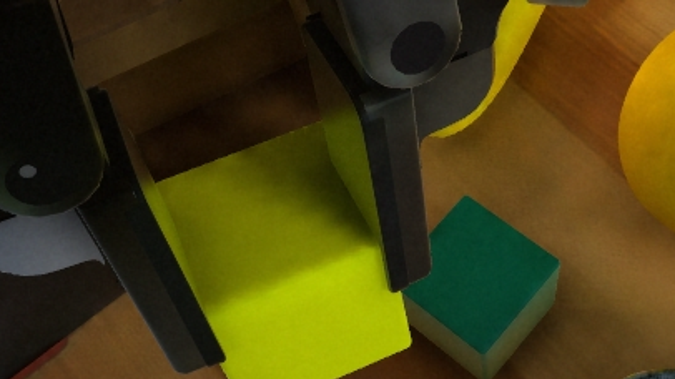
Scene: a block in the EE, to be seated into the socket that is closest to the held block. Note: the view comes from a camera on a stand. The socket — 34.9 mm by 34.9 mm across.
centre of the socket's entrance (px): [226, 113]
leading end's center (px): [261, 207]
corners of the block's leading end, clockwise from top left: [149, 181], [323, 116], [353, 229], [207, 288]
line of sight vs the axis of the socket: 52.4°
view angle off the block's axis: 45.8°
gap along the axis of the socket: 7 mm
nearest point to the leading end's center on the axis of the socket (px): [241, 145]
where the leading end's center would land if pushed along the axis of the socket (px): [248, 178]
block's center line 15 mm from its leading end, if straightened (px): [294, 278]

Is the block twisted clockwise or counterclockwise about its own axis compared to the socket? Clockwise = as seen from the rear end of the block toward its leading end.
clockwise

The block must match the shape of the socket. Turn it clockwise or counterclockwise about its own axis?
counterclockwise

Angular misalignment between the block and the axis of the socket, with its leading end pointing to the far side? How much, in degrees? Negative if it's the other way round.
13.4

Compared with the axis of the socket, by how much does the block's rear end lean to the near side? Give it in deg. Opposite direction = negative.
13.4

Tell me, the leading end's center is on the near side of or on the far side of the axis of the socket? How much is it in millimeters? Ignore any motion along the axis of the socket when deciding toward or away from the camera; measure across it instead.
19 mm to the far side

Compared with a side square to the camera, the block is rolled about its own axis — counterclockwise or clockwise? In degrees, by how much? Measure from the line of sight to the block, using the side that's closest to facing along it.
1.0° clockwise
